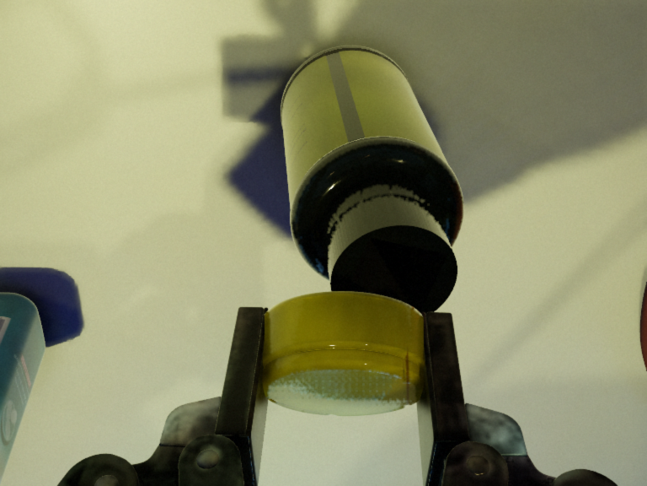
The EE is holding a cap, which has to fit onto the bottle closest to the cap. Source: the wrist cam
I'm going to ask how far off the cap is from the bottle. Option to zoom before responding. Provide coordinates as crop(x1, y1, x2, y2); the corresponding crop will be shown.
crop(180, 136, 530, 486)
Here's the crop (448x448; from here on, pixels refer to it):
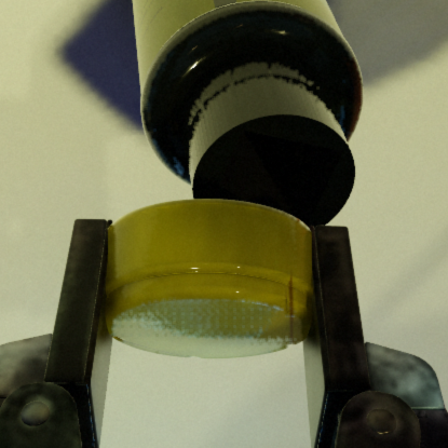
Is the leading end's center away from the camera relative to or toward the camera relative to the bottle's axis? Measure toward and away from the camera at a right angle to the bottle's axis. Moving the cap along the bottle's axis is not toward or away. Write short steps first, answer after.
Leading end at (208, 243), bottle at (273, 182)
Gap along the axis ≈ 10.4 mm
Pushed straight on, it lands at (203, 209)
Its miss has a component of 10.4 px away from the camera
Scale that way ≈ 3.9 px/mm
Offset = 10.4 / 3.9 = 2.7 mm
So: Away
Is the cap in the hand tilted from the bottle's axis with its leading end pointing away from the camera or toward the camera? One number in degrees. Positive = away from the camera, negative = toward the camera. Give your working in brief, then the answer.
If it were straight, the cap would be seen about 42° from end-on
It's seen about 67° from end-on
Its back end leans 67 - 42 = 25° away from the camera, so its leading end points toward the camera
So: -25
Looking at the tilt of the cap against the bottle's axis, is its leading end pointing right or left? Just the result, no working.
Right
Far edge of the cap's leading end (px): (228, 279)
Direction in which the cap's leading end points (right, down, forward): [0.02, -0.87, 0.49]
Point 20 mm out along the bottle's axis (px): (292, 250)
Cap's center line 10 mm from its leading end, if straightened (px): (214, 279)
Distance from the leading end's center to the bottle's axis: 15.1 mm
